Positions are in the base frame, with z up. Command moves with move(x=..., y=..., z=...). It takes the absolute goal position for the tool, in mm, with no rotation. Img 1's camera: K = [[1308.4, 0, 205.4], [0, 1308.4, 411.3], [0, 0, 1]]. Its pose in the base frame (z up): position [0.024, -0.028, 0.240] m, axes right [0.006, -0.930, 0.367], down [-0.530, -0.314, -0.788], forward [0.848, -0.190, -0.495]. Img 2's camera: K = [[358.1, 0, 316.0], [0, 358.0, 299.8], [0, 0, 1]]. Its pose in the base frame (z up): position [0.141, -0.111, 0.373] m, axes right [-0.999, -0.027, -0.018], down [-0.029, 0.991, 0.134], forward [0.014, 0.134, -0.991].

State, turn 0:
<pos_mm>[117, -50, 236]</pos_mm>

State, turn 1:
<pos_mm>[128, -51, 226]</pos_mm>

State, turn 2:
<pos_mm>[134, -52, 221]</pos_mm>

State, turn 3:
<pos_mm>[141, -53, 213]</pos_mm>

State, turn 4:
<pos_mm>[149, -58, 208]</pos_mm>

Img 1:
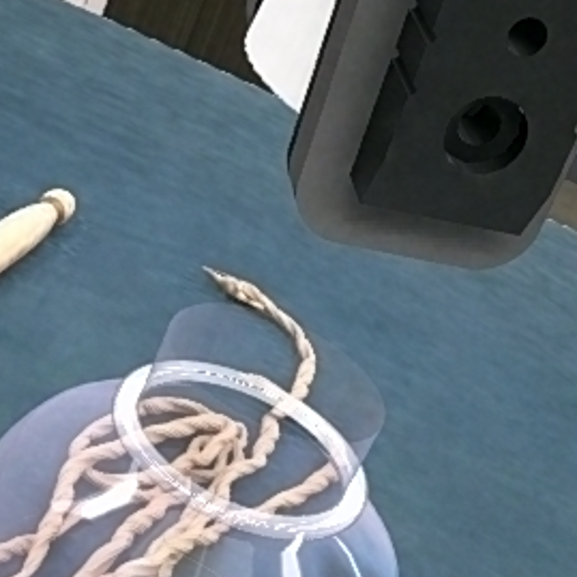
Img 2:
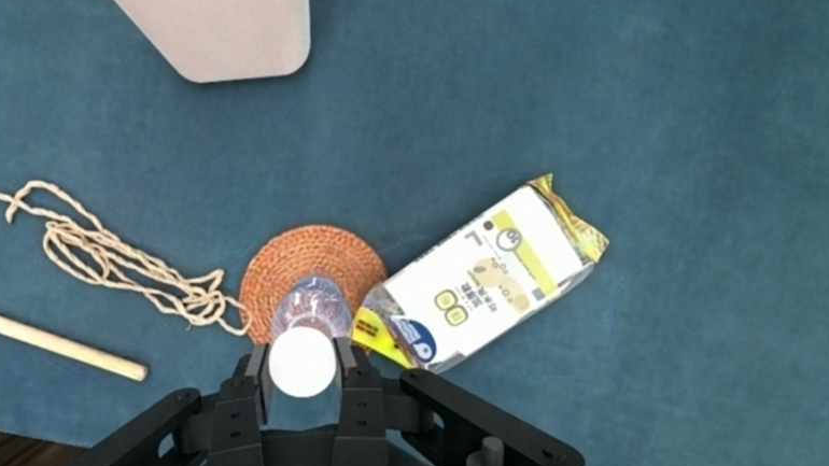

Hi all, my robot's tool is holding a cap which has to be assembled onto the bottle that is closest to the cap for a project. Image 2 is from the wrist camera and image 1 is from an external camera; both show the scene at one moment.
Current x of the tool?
149 mm

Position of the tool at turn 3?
[141, -53, 213]
